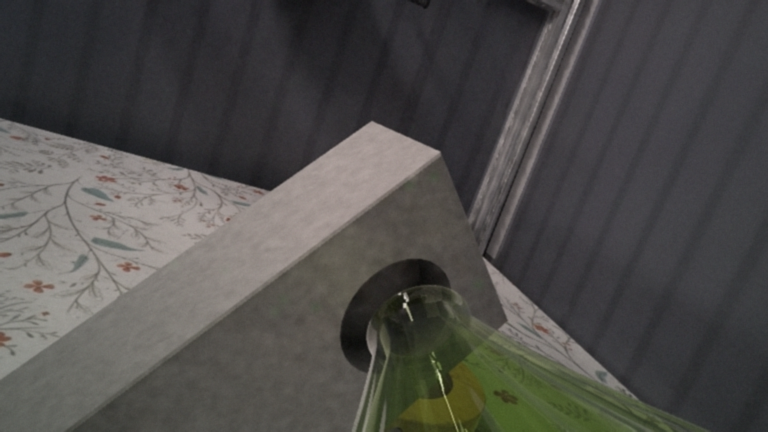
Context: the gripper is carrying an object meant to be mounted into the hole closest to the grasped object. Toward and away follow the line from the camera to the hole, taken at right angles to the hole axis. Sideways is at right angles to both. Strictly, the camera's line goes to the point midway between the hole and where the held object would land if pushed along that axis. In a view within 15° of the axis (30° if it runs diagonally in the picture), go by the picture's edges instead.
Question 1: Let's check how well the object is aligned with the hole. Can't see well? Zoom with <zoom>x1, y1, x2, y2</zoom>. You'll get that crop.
<zoom>220, 82, 570, 432</zoom>
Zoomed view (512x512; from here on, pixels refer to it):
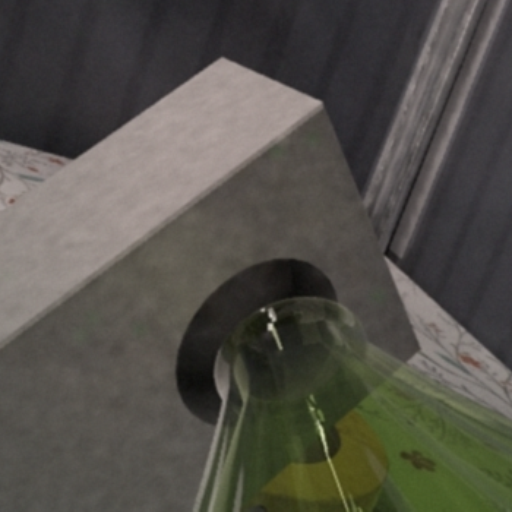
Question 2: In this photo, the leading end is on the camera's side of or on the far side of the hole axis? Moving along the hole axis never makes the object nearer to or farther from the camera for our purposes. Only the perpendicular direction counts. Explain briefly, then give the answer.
Leading end at (289, 355), hole at (261, 345)
Gap along the axis ≈ 13.5 mm
Pushed straight in, it lands at (253, 322)
Its miss has a component of 21.8 px towards the camera
Scale that way ≈ 3.36 px/mm
Offset = 21.8 / 3.36 = 6.5 mm
Answer: Camera's side
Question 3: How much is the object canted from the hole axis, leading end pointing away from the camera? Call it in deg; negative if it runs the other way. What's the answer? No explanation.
+5
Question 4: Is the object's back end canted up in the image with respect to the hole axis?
No
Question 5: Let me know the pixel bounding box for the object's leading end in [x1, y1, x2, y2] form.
[213, 293, 363, 412]
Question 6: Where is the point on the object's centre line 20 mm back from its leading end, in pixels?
(321, 433)
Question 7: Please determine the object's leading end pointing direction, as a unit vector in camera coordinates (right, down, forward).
[-0.23, -0.50, 0.83]
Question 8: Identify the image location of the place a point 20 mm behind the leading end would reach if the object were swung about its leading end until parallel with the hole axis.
(352, 415)
